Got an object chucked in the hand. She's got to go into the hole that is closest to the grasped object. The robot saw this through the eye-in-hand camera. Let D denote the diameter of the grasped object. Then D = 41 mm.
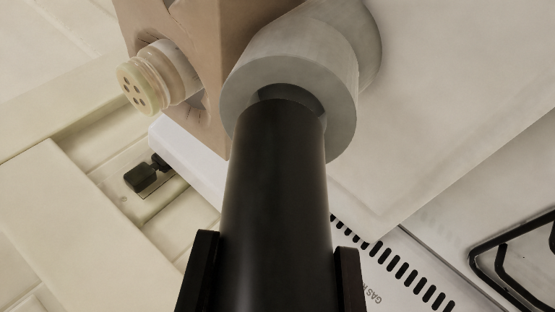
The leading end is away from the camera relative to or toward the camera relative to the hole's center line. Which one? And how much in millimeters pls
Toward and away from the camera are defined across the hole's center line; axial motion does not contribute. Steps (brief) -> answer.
Leading end at (278, 134), hole at (285, 120)
Gap along the axis ≈ 18.8 mm
Pushed straight in, it lands at (285, 112)
Its miss has a component of 7.5 px toward the camera
Scale that way ≈ 1.62 px/mm
Offset = 7.5 / 1.62 = 4.6 mm
So: toward, 4.6 mm
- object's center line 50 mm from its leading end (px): (274, 224)
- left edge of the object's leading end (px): (234, 125)
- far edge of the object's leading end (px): (269, 165)
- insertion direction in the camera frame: [0.19, -0.64, 0.74]
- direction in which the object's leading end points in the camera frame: [0.03, -0.68, 0.73]
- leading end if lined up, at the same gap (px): (278, 142)
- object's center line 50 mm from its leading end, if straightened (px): (252, 219)
